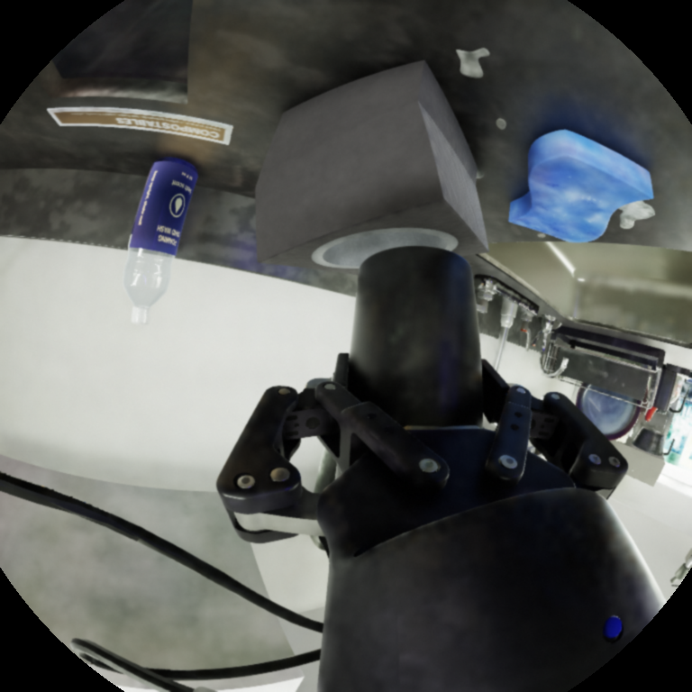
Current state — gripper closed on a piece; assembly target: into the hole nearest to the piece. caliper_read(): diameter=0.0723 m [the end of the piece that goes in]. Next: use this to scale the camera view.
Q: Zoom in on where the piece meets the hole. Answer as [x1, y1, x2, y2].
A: [230, 170, 560, 500]
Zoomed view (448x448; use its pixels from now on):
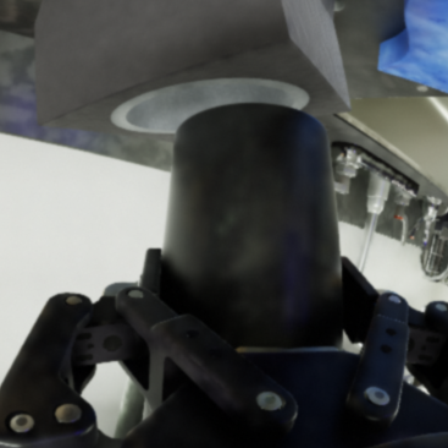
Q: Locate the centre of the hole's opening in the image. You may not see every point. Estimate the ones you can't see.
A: (210, 111)
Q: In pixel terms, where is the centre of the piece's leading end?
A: (251, 136)
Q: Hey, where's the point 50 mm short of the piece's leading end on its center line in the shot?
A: (251, 246)
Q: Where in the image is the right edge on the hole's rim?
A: (293, 103)
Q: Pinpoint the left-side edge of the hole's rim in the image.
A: (129, 123)
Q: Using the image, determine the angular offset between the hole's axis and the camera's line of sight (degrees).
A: 76°
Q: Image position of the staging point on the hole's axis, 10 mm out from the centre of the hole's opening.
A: (213, 133)
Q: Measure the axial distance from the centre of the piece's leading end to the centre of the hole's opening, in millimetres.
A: 11.8 mm
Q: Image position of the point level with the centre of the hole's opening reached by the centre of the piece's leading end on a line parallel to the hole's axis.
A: (248, 110)
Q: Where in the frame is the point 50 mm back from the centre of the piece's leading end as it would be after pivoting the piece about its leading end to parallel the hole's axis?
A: (262, 246)
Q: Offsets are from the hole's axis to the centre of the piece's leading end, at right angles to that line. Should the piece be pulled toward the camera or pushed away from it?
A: pulled
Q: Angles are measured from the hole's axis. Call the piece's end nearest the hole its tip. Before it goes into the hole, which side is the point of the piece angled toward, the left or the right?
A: It's angled toward the right.
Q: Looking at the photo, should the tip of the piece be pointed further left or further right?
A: It should be pointed further left.
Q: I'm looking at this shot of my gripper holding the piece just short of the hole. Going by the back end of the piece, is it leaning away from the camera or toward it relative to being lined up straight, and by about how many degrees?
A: Toward the camera, 14°
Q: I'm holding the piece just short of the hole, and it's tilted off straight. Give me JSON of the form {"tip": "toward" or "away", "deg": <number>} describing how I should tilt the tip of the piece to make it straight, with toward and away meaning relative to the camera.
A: {"tip": "toward", "deg": 14}
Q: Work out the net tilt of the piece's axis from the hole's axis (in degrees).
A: 15°
